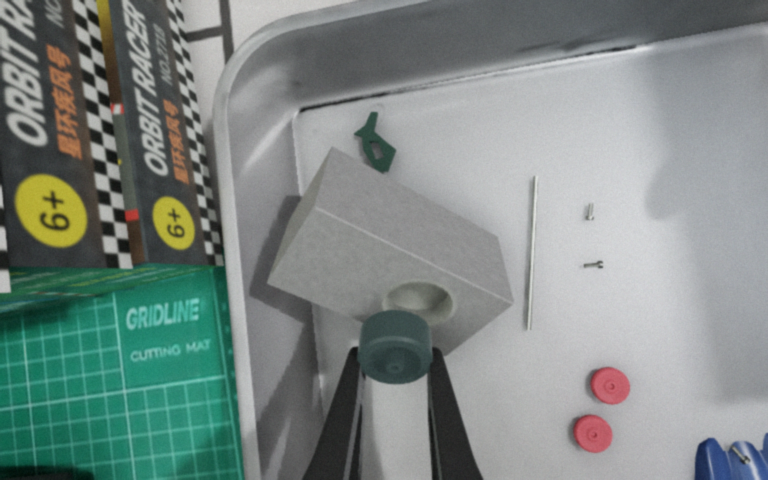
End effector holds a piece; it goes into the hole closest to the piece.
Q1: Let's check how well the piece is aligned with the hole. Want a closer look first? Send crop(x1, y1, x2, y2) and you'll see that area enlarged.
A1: crop(320, 260, 490, 430)
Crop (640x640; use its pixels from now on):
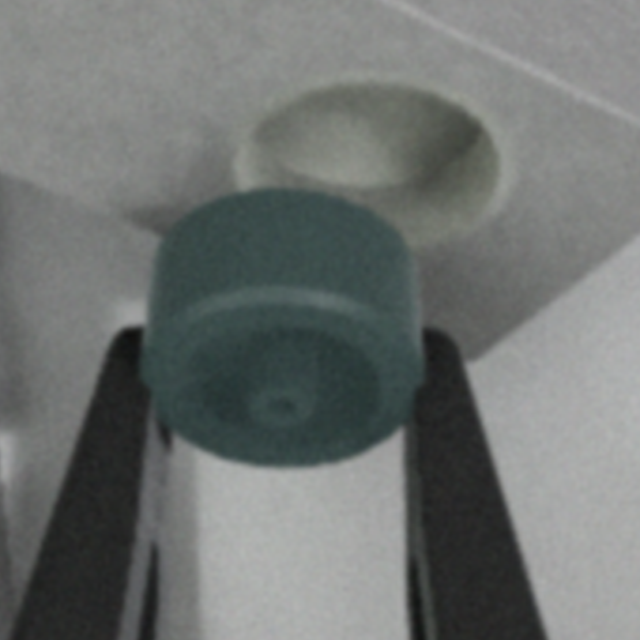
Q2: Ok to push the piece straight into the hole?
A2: Not yet. Tilt the piece's back end 4 degrees away from the viewer, pivoting on its leading end. Move the piece 6.6 mm to the right and 1.4 mm toward the viewer. Then slide it straight in.
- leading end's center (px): (283, 273)
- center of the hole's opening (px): (366, 171)
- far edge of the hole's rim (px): (363, 253)
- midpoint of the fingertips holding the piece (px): (285, 346)
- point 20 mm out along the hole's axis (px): (370, 383)
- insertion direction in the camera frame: [0.05, -0.65, 0.75]
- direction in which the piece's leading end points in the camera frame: [0.04, -0.59, 0.80]
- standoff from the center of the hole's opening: 9.4 mm
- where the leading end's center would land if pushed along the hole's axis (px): (286, 181)
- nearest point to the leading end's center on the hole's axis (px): (368, 264)
